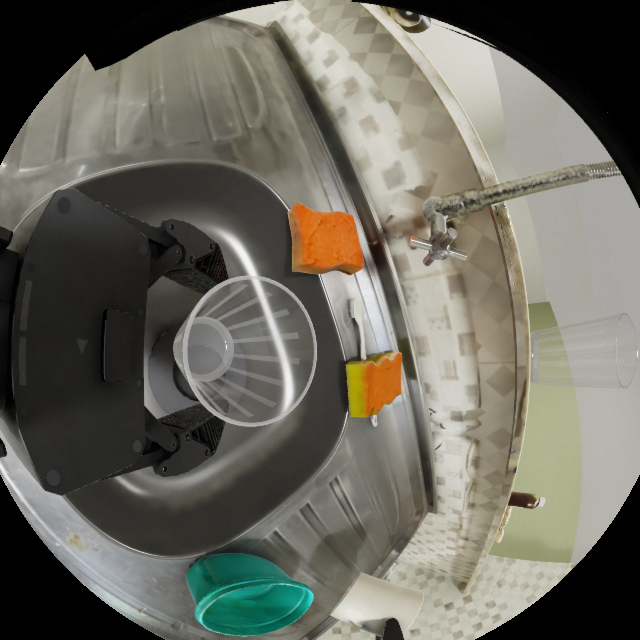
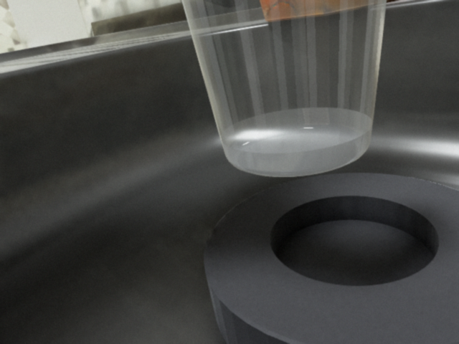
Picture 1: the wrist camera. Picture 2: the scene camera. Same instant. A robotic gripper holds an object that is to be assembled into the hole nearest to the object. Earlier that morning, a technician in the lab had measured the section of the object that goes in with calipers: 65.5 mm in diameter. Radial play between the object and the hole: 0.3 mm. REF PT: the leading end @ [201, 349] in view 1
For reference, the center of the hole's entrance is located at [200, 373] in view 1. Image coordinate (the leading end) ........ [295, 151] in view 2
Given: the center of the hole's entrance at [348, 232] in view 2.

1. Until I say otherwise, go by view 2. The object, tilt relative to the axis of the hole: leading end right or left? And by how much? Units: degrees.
Left, 0.7°
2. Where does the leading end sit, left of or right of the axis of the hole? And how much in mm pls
Left, 19.7 mm
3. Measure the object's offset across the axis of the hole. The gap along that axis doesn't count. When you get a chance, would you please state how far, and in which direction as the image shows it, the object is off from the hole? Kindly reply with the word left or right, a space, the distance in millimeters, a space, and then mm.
left 19.7 mm
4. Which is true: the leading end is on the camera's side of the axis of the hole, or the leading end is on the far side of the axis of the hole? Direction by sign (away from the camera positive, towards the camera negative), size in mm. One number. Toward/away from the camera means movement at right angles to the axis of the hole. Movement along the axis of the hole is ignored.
21.3
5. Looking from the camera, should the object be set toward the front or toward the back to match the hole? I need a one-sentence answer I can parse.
It should be set toward the front.
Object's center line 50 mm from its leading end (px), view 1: [216, 349]
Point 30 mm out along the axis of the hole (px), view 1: [206, 376]
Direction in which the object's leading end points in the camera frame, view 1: [-0.68, 0.09, 0.73]
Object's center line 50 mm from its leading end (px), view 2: [285, 35]
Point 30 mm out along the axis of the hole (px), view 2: [345, 166]
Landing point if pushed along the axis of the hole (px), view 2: [301, 209]
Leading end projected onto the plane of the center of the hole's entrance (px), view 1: [195, 348]
